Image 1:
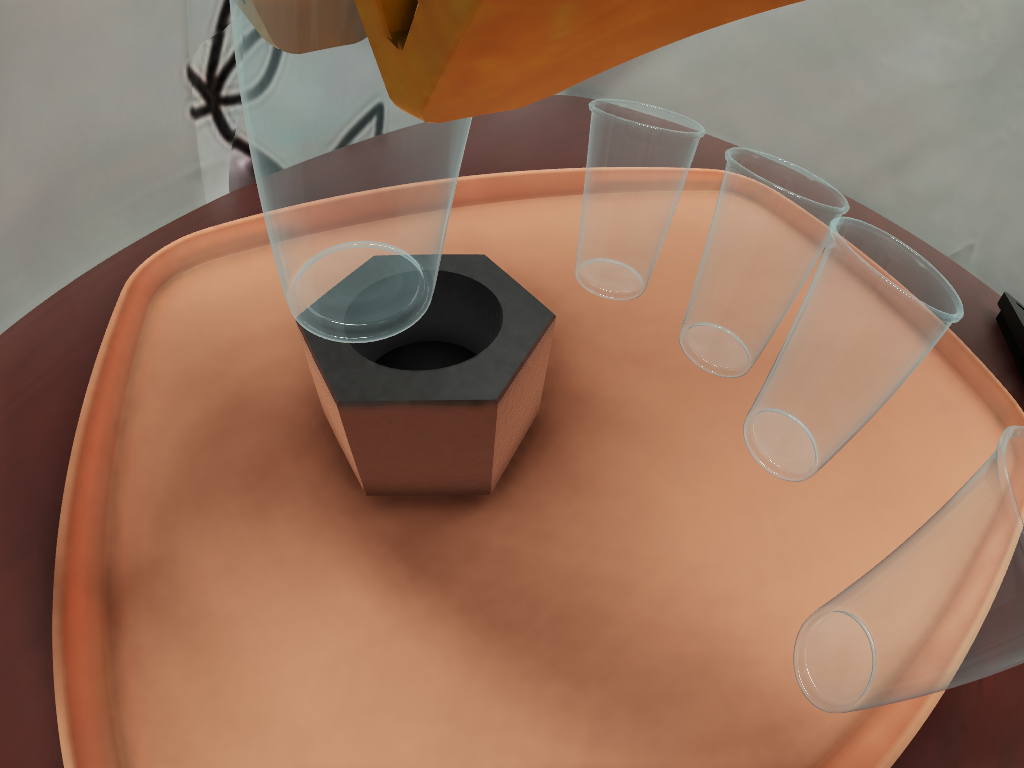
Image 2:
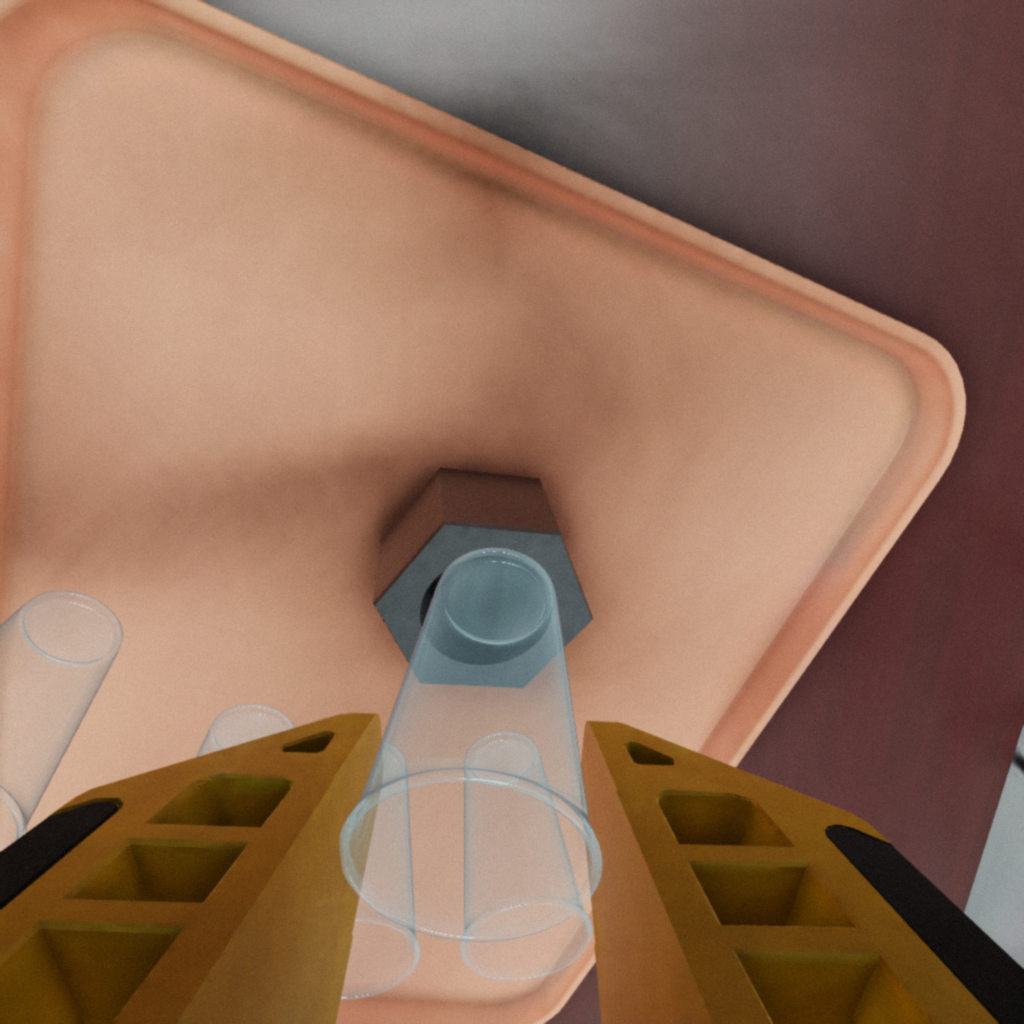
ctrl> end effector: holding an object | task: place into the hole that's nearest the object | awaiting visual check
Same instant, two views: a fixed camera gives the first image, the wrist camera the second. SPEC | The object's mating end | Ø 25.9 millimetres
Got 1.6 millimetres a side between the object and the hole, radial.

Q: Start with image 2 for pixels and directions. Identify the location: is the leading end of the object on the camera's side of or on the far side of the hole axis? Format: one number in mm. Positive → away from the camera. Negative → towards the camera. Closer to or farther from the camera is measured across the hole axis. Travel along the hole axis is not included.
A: -11.0
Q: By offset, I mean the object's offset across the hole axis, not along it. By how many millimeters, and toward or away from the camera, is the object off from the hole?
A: 11.0 mm toward the camera.
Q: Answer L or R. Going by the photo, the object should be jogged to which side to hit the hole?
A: L
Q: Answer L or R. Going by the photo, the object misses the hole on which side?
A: R
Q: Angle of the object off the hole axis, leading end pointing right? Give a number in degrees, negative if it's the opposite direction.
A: +9
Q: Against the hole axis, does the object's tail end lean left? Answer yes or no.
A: yes
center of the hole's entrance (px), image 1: (422,313)
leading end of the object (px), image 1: (360,287)
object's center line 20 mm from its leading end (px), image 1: (357,174)
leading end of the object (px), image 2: (496,598)
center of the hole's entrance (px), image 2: (487,613)
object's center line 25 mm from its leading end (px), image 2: (487,689)
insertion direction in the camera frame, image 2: [-0.13, -0.46, 0.88]
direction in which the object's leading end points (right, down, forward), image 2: [0.04, -0.47, 0.88]
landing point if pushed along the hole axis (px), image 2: (491,569)
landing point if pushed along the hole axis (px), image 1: (368,337)
